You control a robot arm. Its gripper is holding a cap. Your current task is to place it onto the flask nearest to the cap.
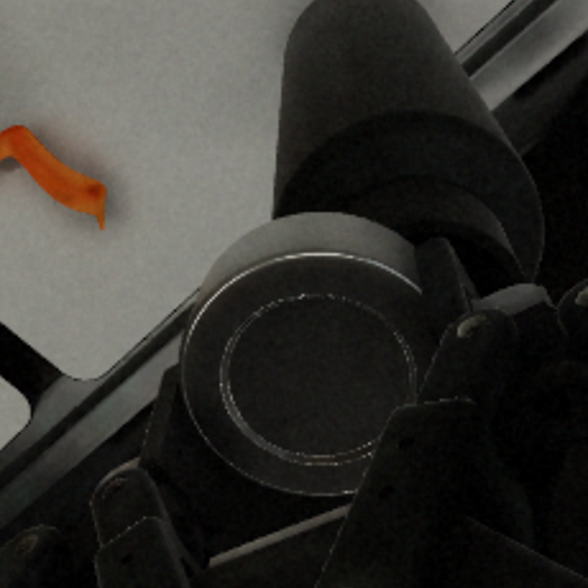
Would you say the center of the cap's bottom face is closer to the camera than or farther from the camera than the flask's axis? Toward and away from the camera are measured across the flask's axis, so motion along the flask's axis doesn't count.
Closer
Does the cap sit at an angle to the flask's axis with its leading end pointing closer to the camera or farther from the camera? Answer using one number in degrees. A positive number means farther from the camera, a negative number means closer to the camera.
2
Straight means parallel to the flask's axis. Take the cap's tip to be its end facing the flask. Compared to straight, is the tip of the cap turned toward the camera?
No
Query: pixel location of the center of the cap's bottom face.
[321, 334]
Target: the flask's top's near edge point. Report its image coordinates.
[411, 219]
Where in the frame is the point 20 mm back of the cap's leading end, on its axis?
[318, 379]
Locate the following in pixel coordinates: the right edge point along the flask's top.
[533, 303]
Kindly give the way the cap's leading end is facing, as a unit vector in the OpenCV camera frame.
[0.10, -0.48, 0.87]
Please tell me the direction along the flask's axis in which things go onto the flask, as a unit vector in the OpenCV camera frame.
[0.05, -0.51, 0.86]
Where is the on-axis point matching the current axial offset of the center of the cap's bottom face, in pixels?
[428, 343]
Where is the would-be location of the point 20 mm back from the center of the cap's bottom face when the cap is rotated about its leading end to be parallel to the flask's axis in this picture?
[323, 382]
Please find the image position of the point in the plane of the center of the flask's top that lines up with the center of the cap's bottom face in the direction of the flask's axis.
[320, 311]
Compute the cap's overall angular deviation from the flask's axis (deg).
4 degrees
